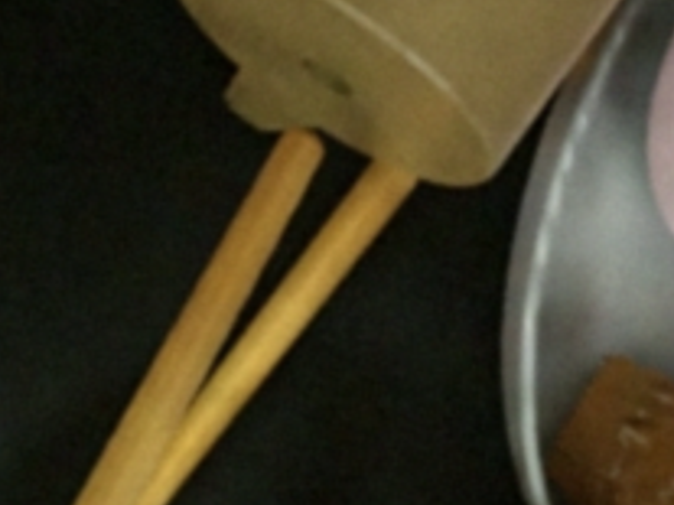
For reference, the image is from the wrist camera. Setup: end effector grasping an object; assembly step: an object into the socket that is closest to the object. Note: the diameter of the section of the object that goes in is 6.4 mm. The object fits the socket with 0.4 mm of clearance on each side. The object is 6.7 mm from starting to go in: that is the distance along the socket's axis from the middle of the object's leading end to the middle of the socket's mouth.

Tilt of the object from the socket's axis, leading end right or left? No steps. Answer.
Left

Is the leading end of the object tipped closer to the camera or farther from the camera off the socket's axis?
Farther

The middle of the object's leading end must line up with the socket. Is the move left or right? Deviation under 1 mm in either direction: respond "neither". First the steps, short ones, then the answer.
Leading end at (306, 137), socket at (327, 77)
Gap along the axis ≈ 6.7 mm
Pushed straight in, it lands at (341, 84)
Its miss has a component of 15.0 px right
Scale that way ≈ 8.26 px/mm
Offset = 15.0 / 8.26 = 1.8 mm
So: Left
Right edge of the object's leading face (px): (326, 148)
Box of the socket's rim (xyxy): [302, 58, 353, 96]
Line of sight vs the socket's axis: 76 degrees
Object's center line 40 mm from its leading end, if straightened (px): (122, 420)
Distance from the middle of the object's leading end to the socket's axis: 2.0 mm
